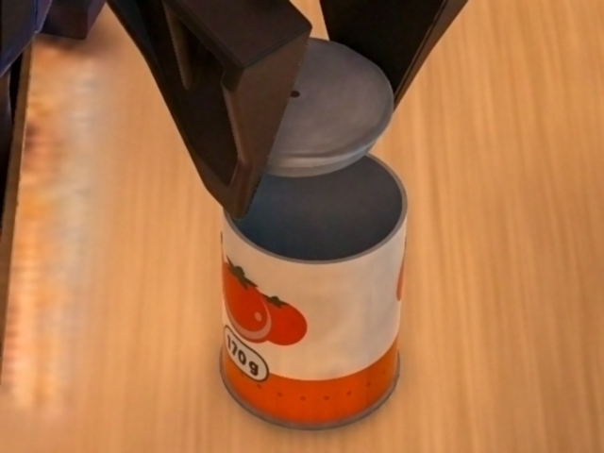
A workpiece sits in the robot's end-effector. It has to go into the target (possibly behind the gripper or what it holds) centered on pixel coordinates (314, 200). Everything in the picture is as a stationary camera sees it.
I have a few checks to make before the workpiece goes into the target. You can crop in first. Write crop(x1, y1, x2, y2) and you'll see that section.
crop(80, 40, 410, 370)
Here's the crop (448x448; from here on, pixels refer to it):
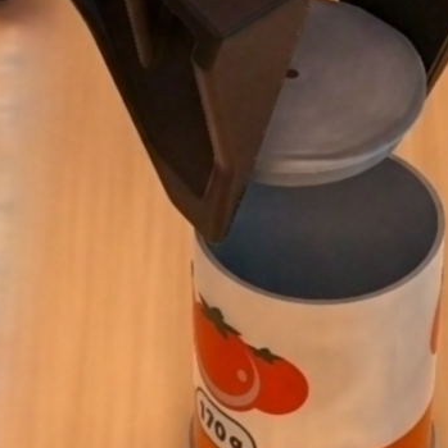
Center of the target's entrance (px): [319, 218]
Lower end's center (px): [291, 108]
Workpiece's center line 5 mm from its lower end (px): [291, 86]
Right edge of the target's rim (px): [439, 221]
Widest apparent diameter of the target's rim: 239 px
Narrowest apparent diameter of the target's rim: 158 px
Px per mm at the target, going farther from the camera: 3.8
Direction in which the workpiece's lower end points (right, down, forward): [-0.01, 0.73, 0.68]
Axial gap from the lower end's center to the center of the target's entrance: 20.5 mm
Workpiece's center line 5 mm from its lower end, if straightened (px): [291, 86]
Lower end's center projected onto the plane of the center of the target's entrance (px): [289, 197]
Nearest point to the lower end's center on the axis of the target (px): [321, 129]

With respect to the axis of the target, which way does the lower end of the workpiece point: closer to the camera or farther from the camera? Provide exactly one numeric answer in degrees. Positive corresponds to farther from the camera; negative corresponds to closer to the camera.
0.2

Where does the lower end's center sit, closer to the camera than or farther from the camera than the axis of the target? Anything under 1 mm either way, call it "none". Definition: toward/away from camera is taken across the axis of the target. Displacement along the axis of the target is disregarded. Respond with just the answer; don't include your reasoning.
Farther

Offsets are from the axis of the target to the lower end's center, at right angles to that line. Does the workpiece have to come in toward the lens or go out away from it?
in

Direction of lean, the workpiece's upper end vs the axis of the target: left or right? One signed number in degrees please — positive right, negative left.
-0.2

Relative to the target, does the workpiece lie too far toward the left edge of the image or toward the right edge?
It lies too far toward the left edge.
